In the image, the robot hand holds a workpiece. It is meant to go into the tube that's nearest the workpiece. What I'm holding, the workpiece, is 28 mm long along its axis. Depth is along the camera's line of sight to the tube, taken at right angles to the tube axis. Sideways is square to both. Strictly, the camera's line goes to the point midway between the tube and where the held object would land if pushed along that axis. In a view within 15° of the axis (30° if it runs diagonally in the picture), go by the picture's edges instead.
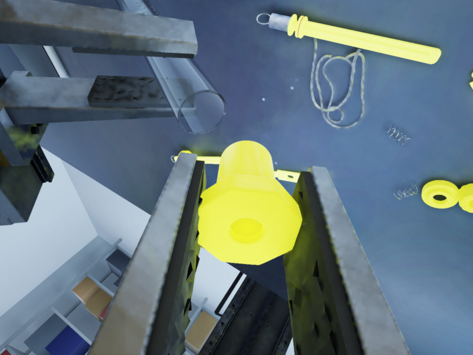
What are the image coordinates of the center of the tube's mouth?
[203, 114]
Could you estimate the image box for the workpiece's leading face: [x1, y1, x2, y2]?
[220, 139, 272, 184]
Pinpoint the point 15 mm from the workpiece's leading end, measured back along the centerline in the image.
[246, 193]
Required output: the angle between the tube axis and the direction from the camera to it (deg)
39°
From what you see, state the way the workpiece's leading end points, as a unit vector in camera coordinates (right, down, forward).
[0.03, -0.57, 0.82]
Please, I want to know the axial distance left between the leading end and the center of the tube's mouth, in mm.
28.3 mm
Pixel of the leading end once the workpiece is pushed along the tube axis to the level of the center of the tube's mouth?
[211, 112]
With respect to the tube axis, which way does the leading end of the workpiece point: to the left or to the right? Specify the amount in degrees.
right, 18°
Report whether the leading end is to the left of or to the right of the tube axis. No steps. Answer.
right
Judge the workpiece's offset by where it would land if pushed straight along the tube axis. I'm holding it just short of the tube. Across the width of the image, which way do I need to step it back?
To the left.
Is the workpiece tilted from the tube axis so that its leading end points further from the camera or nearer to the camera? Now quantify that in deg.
further, 25°
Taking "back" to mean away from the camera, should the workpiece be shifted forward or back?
forward
